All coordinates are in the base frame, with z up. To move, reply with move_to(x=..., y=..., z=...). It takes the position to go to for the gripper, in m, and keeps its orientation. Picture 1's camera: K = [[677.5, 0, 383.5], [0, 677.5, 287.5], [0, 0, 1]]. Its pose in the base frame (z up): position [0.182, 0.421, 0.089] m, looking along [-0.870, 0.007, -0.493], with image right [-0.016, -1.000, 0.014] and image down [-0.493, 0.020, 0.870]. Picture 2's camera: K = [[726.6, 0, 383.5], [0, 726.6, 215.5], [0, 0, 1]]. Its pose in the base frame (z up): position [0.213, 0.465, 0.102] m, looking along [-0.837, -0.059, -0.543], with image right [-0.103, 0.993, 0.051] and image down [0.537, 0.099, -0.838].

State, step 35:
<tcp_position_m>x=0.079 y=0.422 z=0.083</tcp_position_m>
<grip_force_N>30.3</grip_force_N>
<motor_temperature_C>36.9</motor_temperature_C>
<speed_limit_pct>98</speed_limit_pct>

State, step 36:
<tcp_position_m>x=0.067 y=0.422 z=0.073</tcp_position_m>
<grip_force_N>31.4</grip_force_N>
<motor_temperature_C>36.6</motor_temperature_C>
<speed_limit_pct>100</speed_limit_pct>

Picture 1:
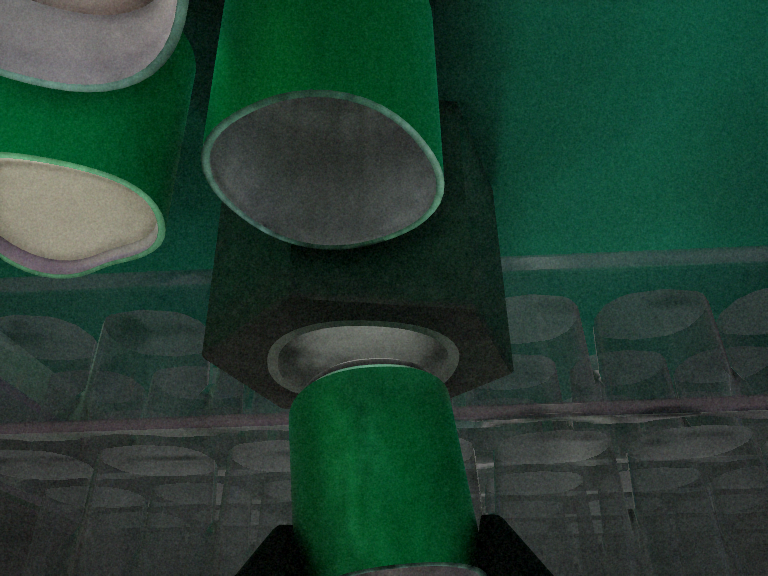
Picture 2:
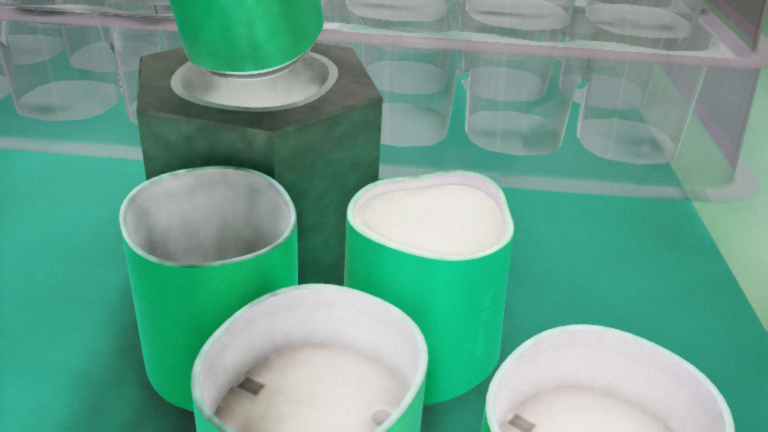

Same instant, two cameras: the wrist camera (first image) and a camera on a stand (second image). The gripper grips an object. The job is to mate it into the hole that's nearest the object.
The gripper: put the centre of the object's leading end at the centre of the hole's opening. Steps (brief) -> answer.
Now at x=0.067 y=0.422 z=0.073
Move by x=0.005 y=0.000 z=-0.003
x: 0.067 + 0.005 = 0.072
y: 0.422 + 0.000 = 0.422
z: 0.073 - 0.003 = 0.070
Answer: move_to(x=0.072, y=0.422, z=0.070)
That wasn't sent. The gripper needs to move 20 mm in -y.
move_to(x=0.067, y=0.402, z=0.073)
